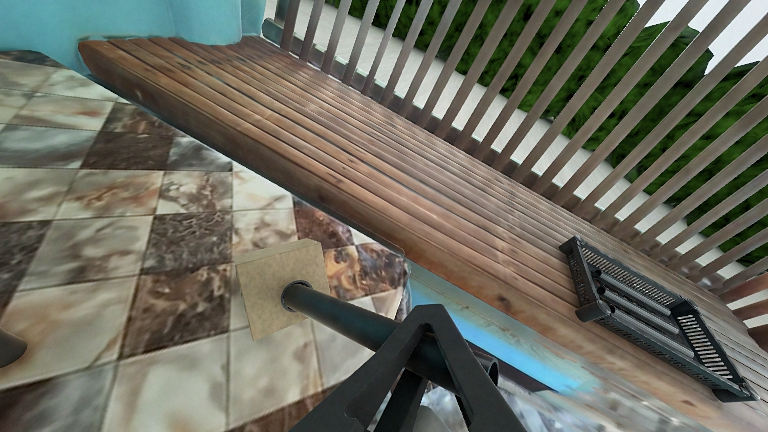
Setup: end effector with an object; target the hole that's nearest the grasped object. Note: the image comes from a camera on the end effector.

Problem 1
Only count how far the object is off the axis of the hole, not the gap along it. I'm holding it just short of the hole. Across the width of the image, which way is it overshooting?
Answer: To the left.
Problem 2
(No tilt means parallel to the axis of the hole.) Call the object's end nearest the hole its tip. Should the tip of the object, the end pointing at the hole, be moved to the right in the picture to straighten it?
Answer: Yes
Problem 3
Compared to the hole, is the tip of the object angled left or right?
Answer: Left.
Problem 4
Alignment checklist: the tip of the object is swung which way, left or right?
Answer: left
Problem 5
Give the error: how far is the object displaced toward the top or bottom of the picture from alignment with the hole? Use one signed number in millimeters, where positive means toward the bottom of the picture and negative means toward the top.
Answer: -3 mm
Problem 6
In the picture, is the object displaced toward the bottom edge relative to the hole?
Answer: No
